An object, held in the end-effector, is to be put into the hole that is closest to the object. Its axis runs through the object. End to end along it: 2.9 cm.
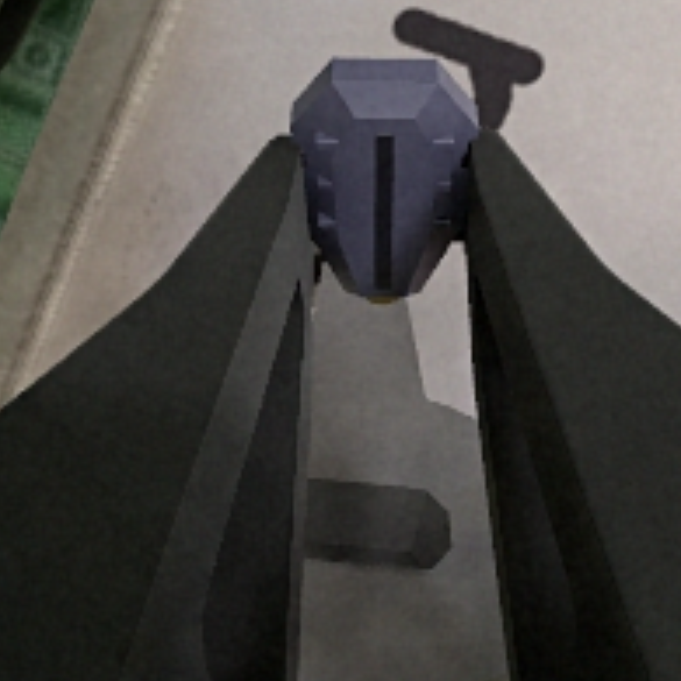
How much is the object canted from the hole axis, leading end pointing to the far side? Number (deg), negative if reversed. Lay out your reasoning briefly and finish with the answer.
Leading end at (382, 289)
20 mm back along its center line: (383, 143)
If it were straight, that would be at (413, 128)
The difference has a component of 16.1 px to the near side
At about 4.6 px/mm, that's 16.1 / 4.6 = 3.5 mm
Its rear end leans asin(3.5 / 20) = 10° that way, so its leading end points to the far side
Answer: 10

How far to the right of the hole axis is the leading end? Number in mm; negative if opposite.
-3.6

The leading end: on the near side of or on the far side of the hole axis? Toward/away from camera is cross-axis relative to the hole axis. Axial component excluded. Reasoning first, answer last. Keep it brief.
Leading end at (382, 289), hole at (367, 522)
Gap along the axis ≈ 42.9 mm
Pushed straight in, it lands at (333, 549)
Its miss has a component of 32.4 px to the near side
Scale that way ≈ 5.39 px/mm
Offset = 32.4 / 5.39 = 6.0 mm
Answer: Near side

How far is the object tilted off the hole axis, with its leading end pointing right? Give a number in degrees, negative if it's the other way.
7

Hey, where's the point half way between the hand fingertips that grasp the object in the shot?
(386, 177)

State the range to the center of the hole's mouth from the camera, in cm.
15.9 cm

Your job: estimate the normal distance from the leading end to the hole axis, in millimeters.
7.0
